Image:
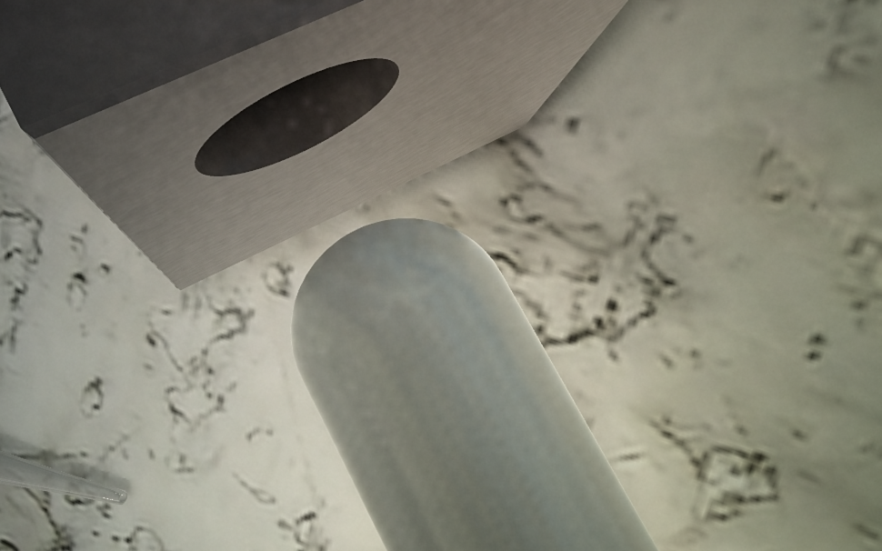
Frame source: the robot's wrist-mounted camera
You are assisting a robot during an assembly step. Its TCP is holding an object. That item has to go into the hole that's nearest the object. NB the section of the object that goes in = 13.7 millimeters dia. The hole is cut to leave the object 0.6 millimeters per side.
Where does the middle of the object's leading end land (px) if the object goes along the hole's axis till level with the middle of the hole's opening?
[286, 104]
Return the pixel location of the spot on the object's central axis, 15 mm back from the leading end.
[469, 452]
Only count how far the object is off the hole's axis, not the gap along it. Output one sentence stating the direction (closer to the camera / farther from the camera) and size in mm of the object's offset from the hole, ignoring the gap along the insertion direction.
The object is 4.2 mm closer to the camera.
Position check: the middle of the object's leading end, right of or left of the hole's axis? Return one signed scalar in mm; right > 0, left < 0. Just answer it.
-0.3
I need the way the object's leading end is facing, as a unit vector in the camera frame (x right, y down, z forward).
[-0.47, -0.88, 0.10]
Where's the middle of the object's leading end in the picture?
[353, 233]
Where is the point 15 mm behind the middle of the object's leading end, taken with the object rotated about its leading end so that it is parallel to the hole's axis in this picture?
[467, 451]
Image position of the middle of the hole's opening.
[299, 120]
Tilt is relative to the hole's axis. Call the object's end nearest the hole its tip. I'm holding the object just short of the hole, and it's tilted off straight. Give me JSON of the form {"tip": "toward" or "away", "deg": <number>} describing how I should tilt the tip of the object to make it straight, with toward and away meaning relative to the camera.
{"tip": "toward", "deg": 3}
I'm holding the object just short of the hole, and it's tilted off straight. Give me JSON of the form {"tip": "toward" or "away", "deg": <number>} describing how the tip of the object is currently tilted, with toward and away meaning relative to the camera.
{"tip": "away", "deg": 3}
